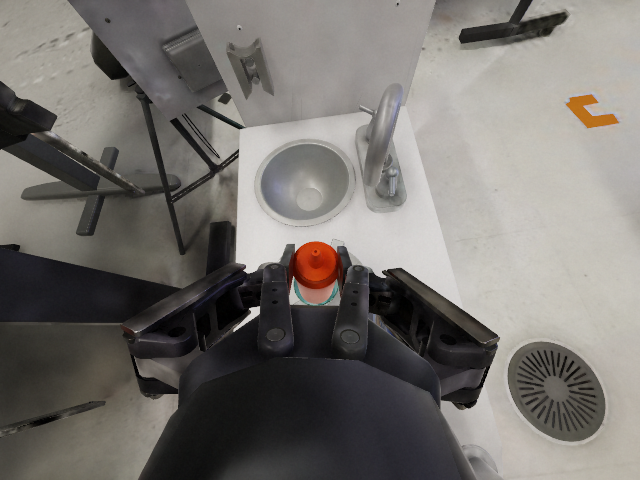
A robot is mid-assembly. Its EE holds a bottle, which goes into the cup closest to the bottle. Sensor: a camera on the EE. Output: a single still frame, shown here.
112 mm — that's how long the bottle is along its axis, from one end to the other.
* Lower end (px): [316, 286]
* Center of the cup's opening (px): [316, 282]
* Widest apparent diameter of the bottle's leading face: 34 px
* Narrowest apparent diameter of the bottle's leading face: 34 px
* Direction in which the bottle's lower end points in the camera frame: [-0.01, 0.37, 0.93]
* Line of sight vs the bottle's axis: 11°
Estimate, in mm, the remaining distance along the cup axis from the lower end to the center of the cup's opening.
Unclear from nearly end-on: about 0 to 10 mm. A side view would help.
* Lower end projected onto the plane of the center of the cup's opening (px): [316, 287]
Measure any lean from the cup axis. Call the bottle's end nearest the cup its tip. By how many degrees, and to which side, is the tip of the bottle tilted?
6° to the left
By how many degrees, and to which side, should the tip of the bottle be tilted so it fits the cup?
6° to the right
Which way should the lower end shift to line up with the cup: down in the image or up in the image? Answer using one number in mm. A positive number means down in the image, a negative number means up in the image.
-5
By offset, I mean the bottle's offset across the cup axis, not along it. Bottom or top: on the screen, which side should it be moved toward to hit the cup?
top
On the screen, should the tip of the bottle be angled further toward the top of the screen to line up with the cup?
Yes
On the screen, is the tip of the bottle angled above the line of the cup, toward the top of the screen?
No
